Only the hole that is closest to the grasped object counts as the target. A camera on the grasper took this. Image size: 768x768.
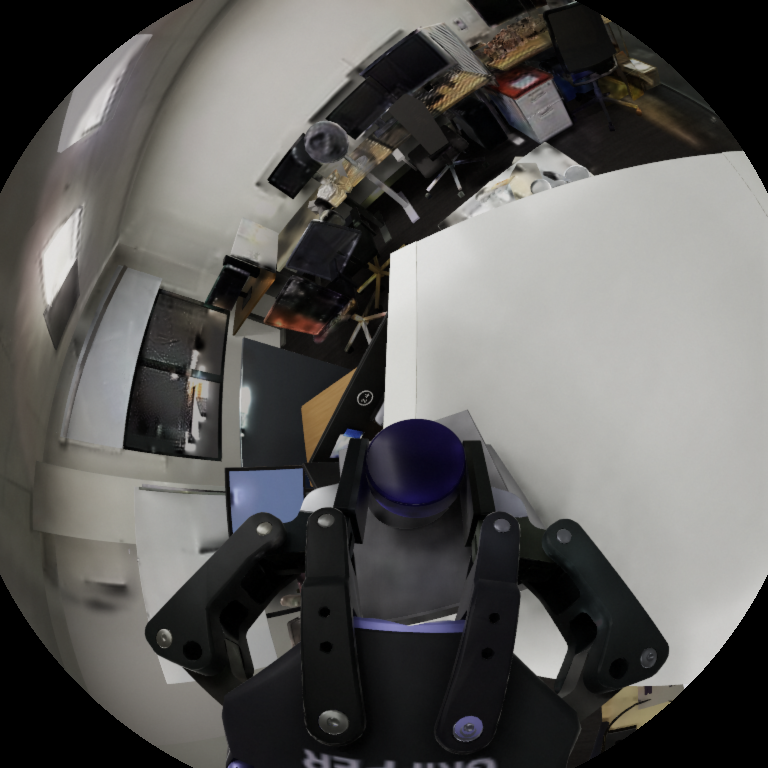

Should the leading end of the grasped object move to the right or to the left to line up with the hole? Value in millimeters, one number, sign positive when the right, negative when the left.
-4.1
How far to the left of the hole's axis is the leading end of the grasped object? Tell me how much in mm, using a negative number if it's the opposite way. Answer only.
-4.1
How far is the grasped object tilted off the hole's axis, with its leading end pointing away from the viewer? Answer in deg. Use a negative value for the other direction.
9
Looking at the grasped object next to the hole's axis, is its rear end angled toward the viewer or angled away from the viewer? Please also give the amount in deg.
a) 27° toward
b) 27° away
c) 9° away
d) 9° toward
d
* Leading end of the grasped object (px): (415, 474)
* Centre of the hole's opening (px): (410, 486)
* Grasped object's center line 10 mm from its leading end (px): (415, 464)
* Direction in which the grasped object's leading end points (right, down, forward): [0.08, 0.69, 0.72]
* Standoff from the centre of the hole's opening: 8.9 mm
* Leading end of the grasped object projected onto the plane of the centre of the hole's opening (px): (419, 484)
